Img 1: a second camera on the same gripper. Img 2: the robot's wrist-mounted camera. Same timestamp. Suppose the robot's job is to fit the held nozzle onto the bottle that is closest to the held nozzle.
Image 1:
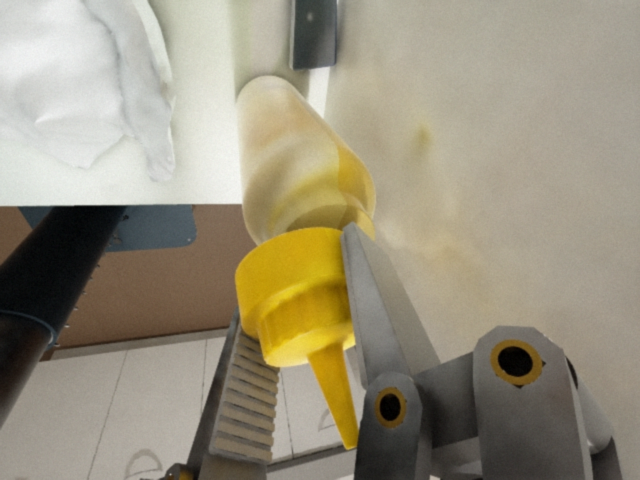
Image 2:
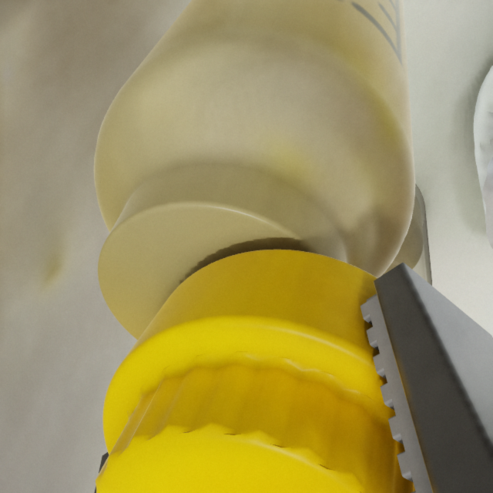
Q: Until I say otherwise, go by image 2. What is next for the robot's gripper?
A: Swing the held nozzle's back end 6° right and 13° farther from the camera, pivoting on its leading end. Move the held nozzle 17 mm left. Then guide it straight on.
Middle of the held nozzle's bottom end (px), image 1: (299, 267)
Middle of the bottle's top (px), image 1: (328, 248)
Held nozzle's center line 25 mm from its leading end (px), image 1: (315, 322)
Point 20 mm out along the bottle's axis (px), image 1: (340, 277)
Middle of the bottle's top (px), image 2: (216, 305)
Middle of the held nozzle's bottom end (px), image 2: (292, 381)
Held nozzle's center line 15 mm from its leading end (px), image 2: (275, 444)
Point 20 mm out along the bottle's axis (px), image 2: (190, 390)
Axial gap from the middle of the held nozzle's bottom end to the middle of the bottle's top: 13 mm
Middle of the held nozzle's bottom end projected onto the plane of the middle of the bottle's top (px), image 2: (301, 325)
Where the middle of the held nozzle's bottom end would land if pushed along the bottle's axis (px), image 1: (293, 248)
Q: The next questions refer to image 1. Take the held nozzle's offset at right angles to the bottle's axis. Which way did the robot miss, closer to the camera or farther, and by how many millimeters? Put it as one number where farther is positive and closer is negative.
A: -7 mm
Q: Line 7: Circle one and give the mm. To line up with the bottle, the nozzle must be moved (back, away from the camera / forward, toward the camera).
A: Back, away from the camera, 7 mm
